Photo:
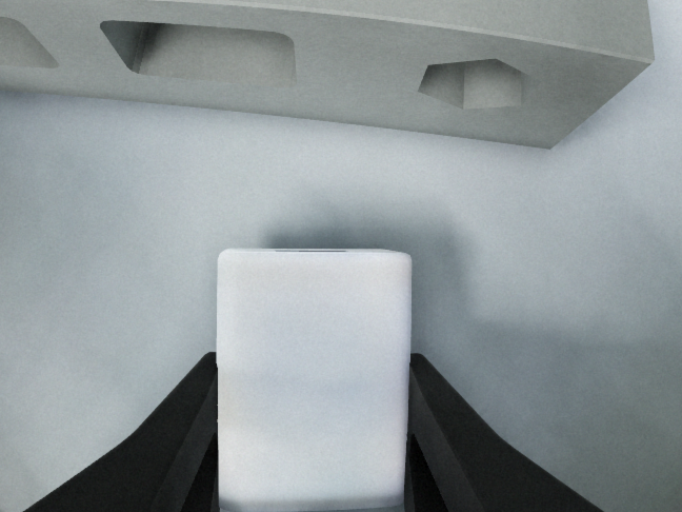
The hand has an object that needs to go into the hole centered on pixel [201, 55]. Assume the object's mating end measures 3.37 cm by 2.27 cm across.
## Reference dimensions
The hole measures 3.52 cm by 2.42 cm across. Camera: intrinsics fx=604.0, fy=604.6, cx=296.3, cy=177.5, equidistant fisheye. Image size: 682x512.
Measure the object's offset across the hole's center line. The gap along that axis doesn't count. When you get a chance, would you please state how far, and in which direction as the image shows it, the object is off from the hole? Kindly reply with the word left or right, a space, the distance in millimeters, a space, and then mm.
right 25 mm

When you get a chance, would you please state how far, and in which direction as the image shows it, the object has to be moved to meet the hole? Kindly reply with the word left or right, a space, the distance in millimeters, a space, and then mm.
left 25 mm

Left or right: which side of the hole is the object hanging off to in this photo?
right

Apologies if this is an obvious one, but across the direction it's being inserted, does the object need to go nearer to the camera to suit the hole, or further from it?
nearer

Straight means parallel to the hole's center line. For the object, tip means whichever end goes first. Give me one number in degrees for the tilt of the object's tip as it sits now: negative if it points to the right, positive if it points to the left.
+8°

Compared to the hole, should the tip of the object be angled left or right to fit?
Right.

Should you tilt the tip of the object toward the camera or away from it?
away

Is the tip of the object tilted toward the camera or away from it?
toward

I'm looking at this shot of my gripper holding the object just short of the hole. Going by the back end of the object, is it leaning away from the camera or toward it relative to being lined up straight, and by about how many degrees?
Away from the camera, 9°
